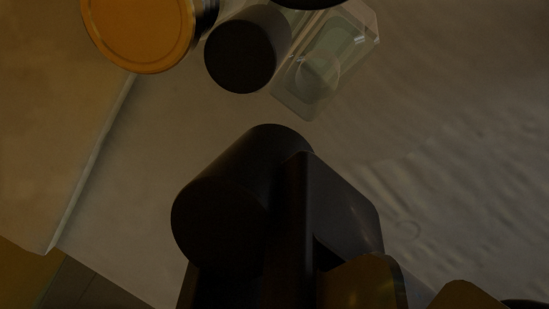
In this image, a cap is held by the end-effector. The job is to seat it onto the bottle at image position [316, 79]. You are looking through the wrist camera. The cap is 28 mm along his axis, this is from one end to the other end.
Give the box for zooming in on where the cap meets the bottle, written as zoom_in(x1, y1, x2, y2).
zoom_in(140, 0, 430, 290)
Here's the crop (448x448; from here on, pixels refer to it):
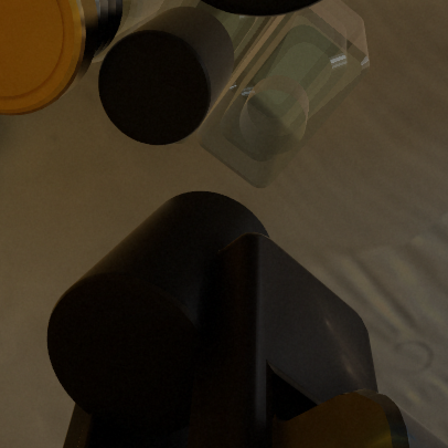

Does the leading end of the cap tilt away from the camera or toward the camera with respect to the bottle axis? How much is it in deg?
1° away

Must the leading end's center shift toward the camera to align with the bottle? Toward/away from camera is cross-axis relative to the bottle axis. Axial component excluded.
yes

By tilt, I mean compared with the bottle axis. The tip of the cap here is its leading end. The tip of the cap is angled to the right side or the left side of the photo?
It is angled to the right side.
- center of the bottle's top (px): (272, 122)
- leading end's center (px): (207, 257)
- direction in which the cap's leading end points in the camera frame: [0.31, -0.37, 0.88]
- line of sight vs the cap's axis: 30°

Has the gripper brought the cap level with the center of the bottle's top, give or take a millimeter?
no
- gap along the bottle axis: 42 mm
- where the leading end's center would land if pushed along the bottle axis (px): (246, 156)
